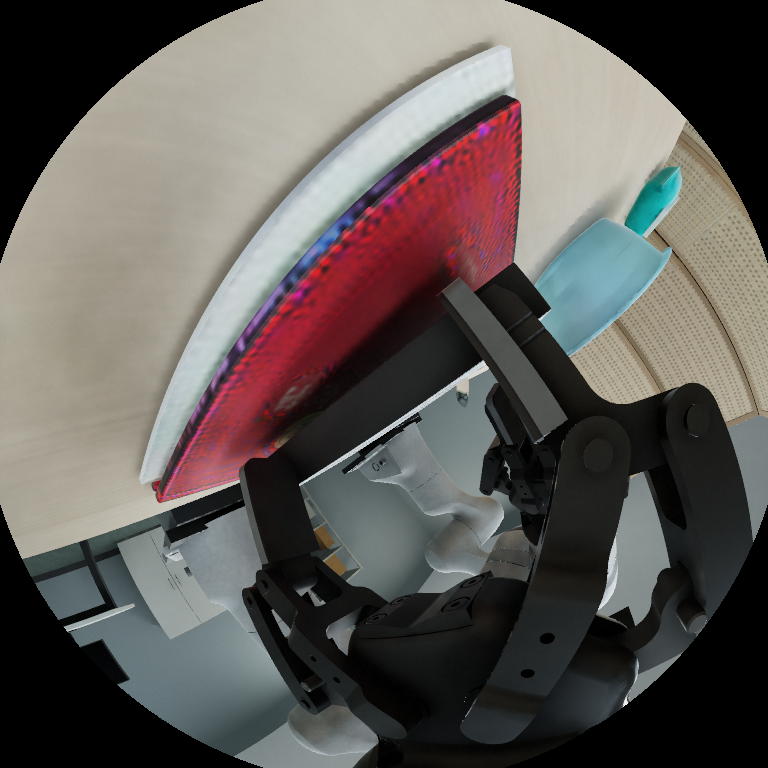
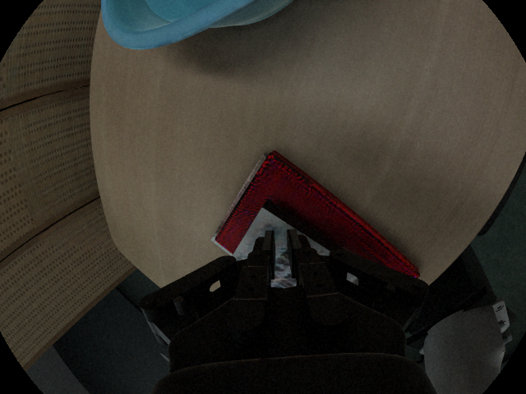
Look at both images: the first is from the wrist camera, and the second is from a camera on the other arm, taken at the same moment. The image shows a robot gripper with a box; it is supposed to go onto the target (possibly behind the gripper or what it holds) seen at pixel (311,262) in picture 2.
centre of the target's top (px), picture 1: (358, 375)
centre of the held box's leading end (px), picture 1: (388, 388)
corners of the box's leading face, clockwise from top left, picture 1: (241, 479), (516, 259), (506, 314), (342, 435)
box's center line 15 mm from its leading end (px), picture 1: (405, 413)
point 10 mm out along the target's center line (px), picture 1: (369, 390)
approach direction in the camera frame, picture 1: [-0.58, -0.78, 0.24]
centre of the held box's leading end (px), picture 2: (303, 266)
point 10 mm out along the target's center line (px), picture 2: (309, 268)
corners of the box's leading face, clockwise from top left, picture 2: (267, 198), (382, 271), (326, 310), (230, 257)
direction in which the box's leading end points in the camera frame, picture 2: [0.30, -0.43, 0.85]
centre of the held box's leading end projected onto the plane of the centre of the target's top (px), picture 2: (307, 257)
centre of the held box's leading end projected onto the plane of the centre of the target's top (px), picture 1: (370, 364)

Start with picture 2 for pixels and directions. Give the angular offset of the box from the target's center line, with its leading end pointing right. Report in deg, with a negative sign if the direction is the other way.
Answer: -6

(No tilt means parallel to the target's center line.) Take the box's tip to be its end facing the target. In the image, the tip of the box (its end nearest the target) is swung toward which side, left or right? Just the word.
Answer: left

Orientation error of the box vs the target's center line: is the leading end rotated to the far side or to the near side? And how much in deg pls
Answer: far side, 1 degree

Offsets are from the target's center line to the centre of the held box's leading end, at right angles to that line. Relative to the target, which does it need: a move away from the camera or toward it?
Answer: away

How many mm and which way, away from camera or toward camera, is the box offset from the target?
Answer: 5.2 mm toward the camera.

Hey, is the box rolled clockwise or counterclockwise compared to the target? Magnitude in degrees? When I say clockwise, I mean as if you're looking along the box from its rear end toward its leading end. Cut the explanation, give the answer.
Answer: counterclockwise, 3 degrees

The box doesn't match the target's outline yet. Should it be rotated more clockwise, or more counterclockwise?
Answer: It should be rotated more clockwise.

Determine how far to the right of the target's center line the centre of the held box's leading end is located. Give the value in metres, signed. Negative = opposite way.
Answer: -0.0068
